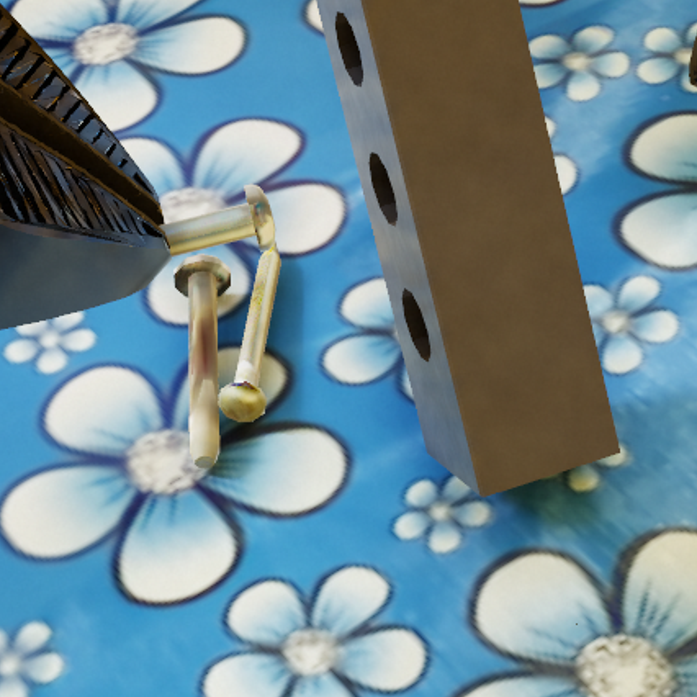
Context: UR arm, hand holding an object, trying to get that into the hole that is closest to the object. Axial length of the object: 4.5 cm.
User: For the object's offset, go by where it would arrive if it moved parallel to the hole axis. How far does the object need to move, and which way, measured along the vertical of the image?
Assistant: 1 mm toward the bottom
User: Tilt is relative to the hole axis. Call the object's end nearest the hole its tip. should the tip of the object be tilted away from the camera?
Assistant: yes
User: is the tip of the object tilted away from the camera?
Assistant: no
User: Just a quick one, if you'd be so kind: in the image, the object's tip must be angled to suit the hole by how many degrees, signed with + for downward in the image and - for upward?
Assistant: -2°
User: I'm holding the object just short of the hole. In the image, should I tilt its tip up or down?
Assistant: Up
